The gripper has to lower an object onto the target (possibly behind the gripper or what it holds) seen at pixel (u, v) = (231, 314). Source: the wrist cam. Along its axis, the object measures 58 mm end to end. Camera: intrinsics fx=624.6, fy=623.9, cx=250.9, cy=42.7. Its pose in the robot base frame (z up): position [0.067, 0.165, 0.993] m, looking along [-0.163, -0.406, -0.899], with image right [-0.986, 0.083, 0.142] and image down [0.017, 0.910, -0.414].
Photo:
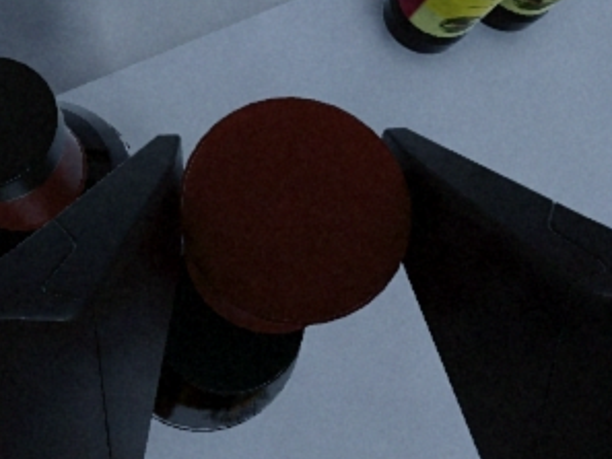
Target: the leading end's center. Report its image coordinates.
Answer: [271, 242]
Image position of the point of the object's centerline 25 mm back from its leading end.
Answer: [280, 230]
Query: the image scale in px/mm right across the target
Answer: 4.5
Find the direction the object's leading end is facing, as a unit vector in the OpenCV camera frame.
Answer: [-0.04, 0.38, 0.92]
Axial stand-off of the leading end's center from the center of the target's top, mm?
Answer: Unclear when looking along the axis: roughly 0 to 11 mm. A look from the side would help.
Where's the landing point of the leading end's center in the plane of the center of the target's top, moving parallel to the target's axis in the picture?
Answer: [267, 245]
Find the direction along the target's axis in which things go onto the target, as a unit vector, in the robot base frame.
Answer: [0.00, 0.00, -1.00]
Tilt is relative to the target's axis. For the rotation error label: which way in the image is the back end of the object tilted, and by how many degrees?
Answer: Left, 5.6°
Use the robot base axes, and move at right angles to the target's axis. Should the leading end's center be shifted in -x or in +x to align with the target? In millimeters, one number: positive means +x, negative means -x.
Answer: 9.3
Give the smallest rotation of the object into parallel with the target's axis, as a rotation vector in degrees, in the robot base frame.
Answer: [2, -6, 0]
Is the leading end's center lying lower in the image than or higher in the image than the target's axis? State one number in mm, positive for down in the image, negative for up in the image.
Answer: -14.7
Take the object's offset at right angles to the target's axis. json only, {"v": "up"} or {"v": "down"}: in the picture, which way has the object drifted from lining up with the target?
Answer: {"v": "up"}
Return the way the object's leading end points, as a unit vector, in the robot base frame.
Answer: [-0.10, -0.03, -0.99]
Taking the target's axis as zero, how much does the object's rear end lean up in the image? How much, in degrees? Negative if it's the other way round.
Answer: -2.3
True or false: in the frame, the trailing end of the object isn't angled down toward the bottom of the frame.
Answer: False
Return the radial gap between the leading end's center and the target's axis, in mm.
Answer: 16.8 mm
